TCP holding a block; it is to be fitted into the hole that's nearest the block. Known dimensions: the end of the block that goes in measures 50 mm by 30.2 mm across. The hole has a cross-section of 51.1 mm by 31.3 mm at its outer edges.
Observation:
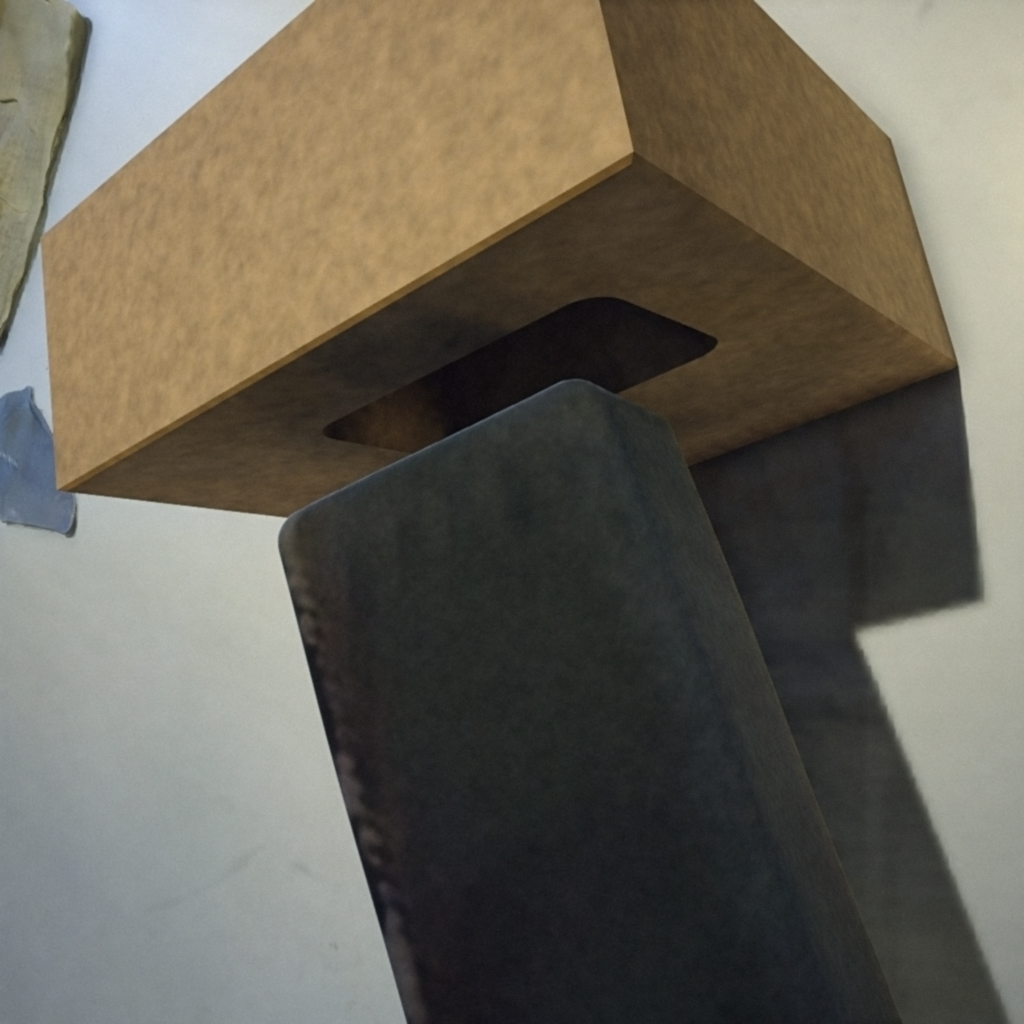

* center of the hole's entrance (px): [515, 390]
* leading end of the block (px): [466, 460]
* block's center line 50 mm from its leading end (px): [585, 831]
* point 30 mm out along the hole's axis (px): [554, 600]
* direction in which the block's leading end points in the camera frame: [-0.30, -0.92, 0.27]
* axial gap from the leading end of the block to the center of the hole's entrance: 10 mm
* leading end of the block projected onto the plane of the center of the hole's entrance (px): [454, 393]

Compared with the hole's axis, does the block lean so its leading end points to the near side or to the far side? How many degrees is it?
far side, 1°

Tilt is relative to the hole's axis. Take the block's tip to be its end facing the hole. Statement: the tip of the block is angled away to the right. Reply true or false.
false

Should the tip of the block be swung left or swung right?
It should be swung right.

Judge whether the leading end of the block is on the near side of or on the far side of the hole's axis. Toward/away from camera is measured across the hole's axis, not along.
near side

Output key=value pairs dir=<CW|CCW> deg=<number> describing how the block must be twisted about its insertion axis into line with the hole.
dir=CCW deg=11

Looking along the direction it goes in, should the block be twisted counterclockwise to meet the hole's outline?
Yes.

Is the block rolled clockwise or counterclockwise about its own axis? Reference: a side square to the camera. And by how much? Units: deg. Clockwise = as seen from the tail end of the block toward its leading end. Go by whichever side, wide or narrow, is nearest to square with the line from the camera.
counterclockwise, 25°
